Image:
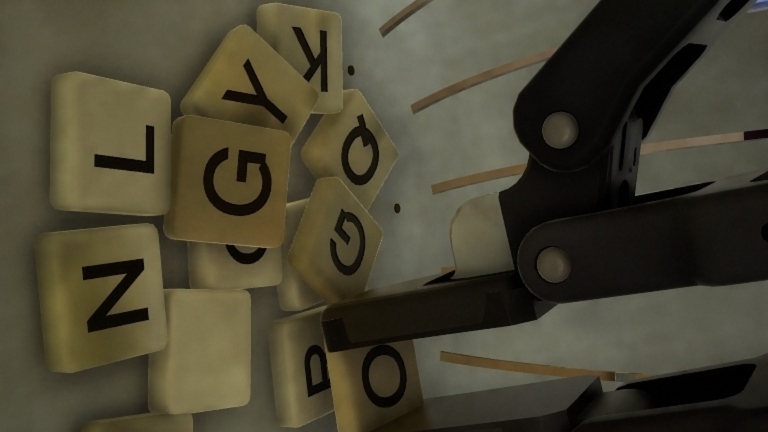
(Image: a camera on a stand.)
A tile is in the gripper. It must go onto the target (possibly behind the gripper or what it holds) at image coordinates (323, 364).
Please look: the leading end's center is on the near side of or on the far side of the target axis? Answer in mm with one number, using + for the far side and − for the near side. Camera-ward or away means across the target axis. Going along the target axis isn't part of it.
2
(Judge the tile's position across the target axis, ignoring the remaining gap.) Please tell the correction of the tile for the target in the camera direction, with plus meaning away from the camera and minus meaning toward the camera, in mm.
-2 mm
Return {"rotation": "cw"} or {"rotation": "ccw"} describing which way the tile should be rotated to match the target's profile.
{"rotation": "ccw"}
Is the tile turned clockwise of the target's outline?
Yes.
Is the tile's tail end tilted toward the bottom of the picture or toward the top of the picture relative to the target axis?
Up
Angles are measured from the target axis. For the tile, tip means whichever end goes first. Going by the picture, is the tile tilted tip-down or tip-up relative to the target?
tip-down
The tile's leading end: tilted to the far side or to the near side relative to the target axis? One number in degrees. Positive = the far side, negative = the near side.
11
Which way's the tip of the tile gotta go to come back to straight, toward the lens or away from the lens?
Toward
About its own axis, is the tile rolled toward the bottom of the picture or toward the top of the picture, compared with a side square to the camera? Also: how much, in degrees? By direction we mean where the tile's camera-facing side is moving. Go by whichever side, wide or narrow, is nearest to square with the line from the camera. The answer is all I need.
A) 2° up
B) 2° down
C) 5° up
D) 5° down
D
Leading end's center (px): (366, 376)
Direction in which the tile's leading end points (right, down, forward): [-0.73, 0.19, 0.66]
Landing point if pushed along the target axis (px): (329, 375)
